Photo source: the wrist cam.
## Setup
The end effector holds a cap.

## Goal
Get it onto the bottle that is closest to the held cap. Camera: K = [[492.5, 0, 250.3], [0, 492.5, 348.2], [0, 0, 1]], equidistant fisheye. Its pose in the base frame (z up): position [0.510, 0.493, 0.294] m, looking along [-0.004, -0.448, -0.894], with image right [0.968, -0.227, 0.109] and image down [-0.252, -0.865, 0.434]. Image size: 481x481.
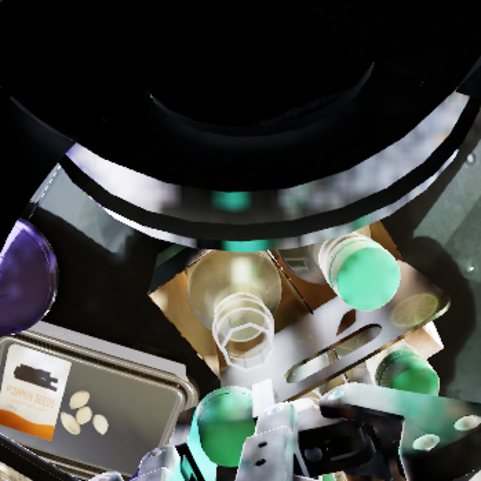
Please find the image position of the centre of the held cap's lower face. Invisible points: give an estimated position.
(229, 411)
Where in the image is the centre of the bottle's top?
(248, 347)
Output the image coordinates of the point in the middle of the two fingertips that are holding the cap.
(235, 417)
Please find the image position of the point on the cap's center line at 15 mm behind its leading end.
(235, 440)
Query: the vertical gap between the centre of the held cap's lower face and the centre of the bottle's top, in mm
12 mm
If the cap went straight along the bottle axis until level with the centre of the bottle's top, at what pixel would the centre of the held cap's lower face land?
(227, 394)
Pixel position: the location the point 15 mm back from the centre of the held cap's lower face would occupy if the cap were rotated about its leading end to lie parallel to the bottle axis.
(232, 434)
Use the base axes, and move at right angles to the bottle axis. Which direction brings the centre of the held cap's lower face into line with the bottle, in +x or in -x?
+x
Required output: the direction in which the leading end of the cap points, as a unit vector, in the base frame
[-0.02, 0.21, -0.98]
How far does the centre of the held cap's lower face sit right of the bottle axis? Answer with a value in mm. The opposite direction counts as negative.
-11
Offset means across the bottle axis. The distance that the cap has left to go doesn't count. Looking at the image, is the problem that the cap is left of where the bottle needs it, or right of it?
It's left of it.
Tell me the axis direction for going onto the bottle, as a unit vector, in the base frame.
[0.00, 0.00, -1.00]
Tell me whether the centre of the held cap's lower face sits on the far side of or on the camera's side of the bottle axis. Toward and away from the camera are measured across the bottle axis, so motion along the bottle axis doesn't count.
far side
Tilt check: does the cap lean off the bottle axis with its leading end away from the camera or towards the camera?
towards
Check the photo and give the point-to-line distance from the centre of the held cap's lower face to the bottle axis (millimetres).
22 mm
